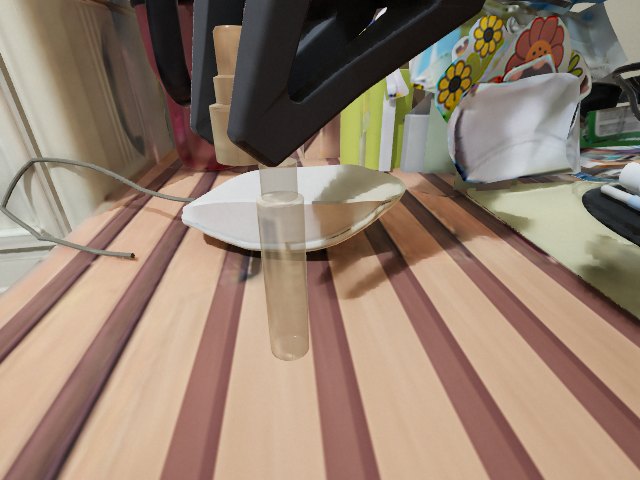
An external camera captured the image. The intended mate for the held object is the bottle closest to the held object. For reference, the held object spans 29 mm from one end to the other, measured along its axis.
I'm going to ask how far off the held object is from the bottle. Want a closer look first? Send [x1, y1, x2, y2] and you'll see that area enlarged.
[160, 0, 390, 230]
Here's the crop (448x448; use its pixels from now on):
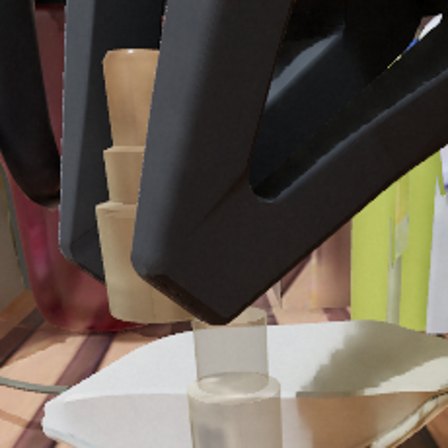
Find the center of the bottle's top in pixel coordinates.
(229, 314)
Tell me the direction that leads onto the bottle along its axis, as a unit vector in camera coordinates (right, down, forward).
[0.01, 0.89, 0.46]
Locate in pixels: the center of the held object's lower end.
(165, 309)
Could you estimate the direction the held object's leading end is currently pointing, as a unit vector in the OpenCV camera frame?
[0.01, 0.90, 0.44]
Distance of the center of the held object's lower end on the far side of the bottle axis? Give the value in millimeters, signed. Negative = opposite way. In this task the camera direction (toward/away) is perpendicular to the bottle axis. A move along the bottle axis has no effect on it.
-5.0
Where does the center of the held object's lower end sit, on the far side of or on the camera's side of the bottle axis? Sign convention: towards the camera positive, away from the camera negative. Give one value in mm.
+5.0
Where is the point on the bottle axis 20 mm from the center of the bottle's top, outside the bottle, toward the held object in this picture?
(219, 159)
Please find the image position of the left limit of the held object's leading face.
(110, 312)
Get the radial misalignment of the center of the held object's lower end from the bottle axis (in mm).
9.9 mm
